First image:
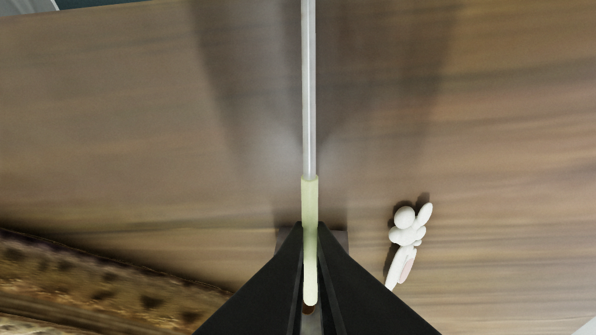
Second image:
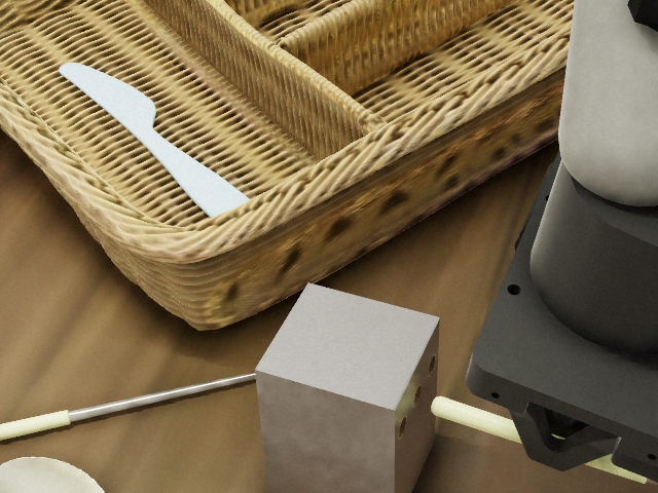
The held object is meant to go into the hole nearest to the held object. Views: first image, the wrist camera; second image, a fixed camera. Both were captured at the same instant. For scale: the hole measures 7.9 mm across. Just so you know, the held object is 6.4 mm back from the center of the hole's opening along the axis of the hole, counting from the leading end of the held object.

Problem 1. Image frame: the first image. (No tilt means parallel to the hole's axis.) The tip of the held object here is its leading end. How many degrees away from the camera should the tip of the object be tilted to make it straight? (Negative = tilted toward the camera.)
4.0°
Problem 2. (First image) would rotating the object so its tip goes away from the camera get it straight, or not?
yes
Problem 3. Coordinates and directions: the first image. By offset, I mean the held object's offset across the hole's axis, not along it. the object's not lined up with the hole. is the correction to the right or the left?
to the left
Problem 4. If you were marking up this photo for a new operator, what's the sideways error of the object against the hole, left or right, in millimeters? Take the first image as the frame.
Right, 2 mm
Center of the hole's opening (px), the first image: [307, 306]
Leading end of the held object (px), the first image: [310, 301]
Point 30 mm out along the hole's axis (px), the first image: [306, 276]
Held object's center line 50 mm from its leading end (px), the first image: [309, 234]
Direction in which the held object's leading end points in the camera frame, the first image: [0.03, 0.84, 0.54]
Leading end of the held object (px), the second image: [432, 403]
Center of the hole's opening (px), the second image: [417, 395]
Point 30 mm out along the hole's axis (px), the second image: [495, 418]
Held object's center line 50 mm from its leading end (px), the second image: [565, 448]
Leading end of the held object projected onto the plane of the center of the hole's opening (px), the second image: [415, 399]
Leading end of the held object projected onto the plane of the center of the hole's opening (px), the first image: [310, 307]
